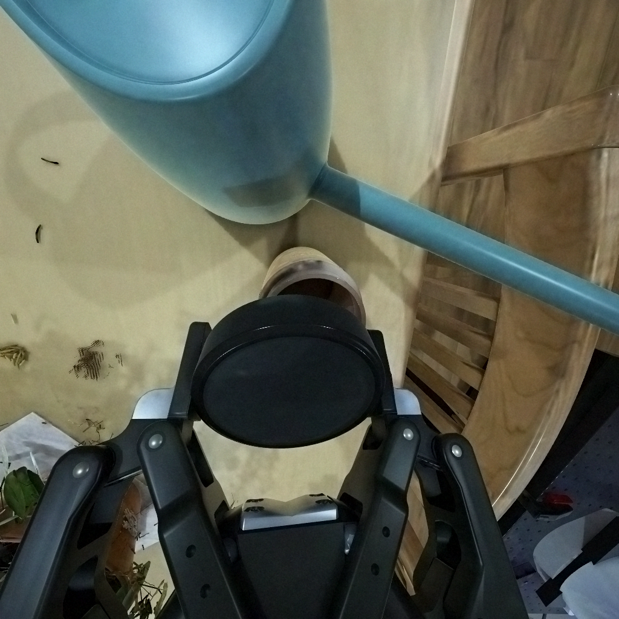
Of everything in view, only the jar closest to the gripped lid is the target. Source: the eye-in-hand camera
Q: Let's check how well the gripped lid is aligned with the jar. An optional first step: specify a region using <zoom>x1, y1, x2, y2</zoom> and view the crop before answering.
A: <zoom>120, 260, 400, 540</zoom>
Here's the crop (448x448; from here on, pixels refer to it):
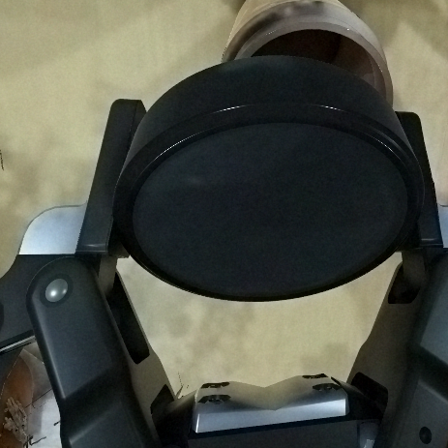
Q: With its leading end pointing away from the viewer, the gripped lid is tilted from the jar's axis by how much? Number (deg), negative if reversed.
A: -13.6
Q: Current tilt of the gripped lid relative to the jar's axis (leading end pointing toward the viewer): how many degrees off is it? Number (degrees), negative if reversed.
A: 13.6
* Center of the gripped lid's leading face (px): (272, 170)
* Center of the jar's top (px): (310, 105)
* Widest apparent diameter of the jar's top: 171 px
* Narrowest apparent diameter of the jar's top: 156 px
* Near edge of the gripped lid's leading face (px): (246, 56)
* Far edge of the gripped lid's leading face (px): (290, 246)
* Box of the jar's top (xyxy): [223, 21, 394, 178]
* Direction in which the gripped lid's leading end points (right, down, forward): [-0.10, -0.55, 0.83]
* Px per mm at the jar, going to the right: 2.6
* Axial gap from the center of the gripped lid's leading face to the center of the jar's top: 42.8 mm
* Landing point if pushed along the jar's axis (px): (270, 107)
